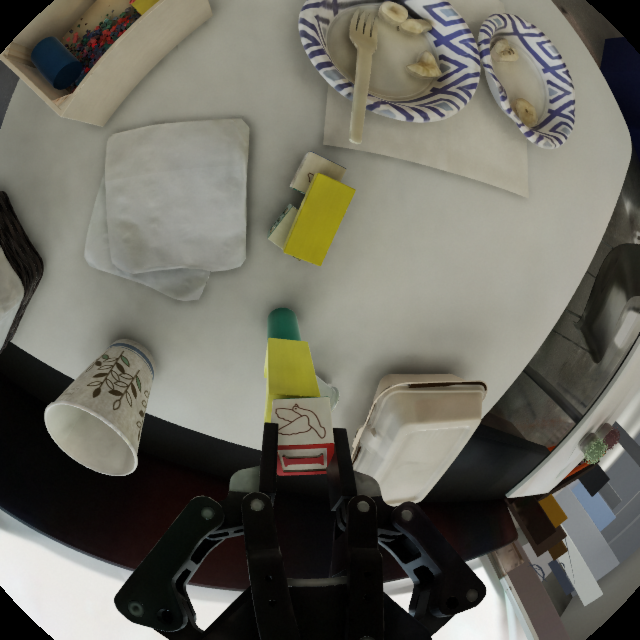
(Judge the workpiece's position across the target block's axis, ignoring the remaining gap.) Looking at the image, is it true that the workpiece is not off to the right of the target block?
No

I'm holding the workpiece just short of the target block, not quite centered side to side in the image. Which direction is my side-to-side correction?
Leftward.

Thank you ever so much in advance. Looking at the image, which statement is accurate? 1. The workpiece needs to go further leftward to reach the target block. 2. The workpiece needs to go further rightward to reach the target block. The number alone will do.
1

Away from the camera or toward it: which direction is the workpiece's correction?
Away from the camera.

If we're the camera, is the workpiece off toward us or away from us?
toward us

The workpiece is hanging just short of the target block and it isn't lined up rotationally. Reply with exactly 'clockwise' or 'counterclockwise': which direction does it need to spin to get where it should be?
clockwise

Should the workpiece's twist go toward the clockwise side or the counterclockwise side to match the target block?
clockwise

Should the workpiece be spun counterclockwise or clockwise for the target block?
Clockwise

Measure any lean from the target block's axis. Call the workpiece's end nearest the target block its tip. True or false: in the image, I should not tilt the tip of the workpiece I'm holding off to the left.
False

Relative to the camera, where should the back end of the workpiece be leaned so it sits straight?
Toward the camera
